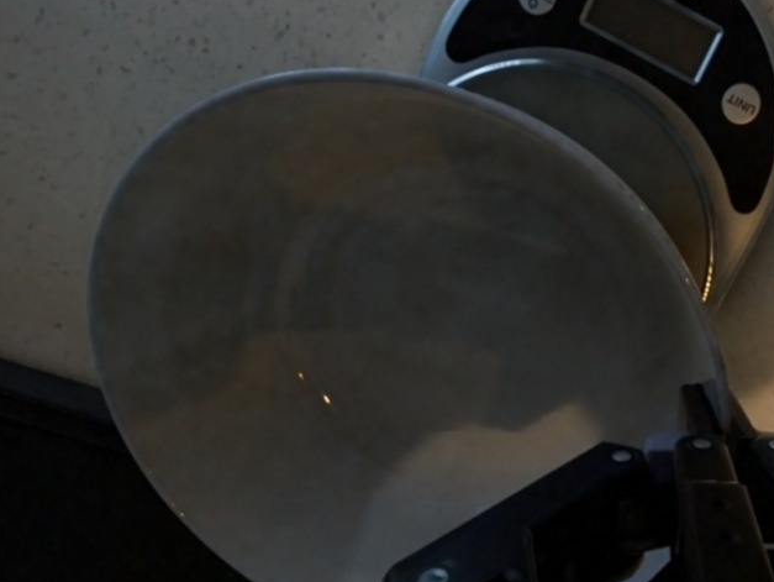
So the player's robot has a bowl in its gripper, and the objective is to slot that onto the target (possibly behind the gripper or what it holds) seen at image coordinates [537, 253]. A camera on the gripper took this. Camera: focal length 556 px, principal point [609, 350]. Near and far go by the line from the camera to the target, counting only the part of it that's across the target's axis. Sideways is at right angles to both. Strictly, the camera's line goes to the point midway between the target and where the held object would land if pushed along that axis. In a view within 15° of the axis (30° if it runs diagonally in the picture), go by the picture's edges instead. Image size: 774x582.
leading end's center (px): [480, 335]
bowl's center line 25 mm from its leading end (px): [458, 363]
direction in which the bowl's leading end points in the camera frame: [0.10, -0.41, 0.91]
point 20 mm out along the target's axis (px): [527, 257]
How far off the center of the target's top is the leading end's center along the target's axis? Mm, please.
Can't tell exactly from nearly end-on: roughly 7 to 30 mm. A look from the side would settle it.
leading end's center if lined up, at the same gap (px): [528, 256]
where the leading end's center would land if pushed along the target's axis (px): [493, 326]
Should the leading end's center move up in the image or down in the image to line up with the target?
up
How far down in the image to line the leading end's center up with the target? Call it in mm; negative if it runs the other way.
-16.3
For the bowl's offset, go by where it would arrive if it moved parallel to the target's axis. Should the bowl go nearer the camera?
Yes
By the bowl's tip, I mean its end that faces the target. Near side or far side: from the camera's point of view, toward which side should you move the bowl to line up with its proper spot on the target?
Near side
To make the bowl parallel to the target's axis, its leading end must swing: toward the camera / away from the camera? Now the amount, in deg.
7° away
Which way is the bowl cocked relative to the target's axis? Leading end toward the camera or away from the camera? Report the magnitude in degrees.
7° toward
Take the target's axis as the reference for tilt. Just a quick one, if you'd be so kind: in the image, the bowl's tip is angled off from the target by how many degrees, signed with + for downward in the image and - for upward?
-8°
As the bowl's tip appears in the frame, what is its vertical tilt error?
Tip tilted up
